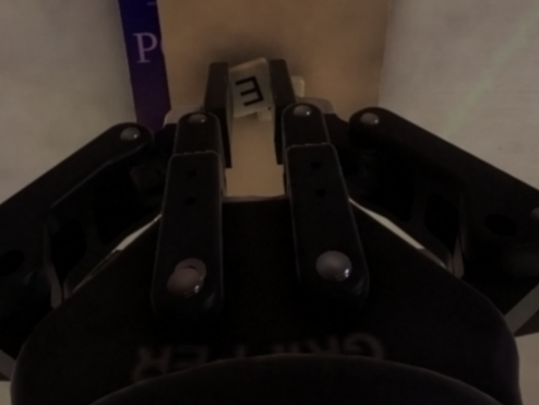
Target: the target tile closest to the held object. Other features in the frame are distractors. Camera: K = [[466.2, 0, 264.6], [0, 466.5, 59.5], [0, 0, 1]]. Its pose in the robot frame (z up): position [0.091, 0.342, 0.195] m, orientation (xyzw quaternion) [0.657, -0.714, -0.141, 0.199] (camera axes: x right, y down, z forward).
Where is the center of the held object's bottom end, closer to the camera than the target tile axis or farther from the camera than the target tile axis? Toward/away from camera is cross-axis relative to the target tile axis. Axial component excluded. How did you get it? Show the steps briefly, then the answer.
Leading end at (249, 85), target tile at (281, 101)
Gap along the axis ≈ 5.0 mm
Pushed straight on, it lands at (248, 78)
Its miss has a component of 28.2 px closer to the camera
Scale that way ≈ 2.1 px/mm
Offset = 28.2 / 2.1 = 13.4 mm
Final answer: closer
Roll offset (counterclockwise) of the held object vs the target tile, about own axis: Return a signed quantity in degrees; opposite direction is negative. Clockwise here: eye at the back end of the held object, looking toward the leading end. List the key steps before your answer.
Across its leading end, its midline runs from (225, 92) to (272, 77)
Matched to the target tile, that would run from (224, 86) to (273, 84)
So it's rolled about 17° counterclockwise
Final answer: 17
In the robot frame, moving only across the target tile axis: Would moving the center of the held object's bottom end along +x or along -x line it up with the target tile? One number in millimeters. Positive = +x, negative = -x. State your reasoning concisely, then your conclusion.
Move right ≈ 11.4 mm, along [0.10, -0.99, 0.00]
Move farther from the camera ≈ 13.5 mm, along [-0.99, -0.10, 0.00]
x: 11.4 × 0.1 + 13.5 × -0.99 = -12.2 mm
Final answer: -12.2
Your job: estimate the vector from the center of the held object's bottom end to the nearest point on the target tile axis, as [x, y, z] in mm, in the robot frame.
[-12.2, -12.7, 0.0]
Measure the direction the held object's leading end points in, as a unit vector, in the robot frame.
[-0.09, -0.03, -1.00]
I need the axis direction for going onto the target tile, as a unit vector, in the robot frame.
[0.00, 0.00, -1.00]
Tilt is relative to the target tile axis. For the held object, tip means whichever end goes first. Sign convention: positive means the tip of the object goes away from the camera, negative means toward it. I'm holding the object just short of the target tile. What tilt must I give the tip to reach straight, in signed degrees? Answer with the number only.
-6
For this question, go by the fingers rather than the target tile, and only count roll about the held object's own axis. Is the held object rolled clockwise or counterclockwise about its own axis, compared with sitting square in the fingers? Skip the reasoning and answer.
counterclockwise
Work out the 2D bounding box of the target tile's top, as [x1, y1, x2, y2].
[257, 79, 304, 122]
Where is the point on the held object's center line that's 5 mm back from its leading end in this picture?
(249, 91)
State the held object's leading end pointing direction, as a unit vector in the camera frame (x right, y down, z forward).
[-0.06, -0.38, 0.92]
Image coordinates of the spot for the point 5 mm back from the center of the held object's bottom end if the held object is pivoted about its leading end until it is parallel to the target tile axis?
(250, 92)
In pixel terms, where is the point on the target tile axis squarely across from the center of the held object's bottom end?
(282, 108)
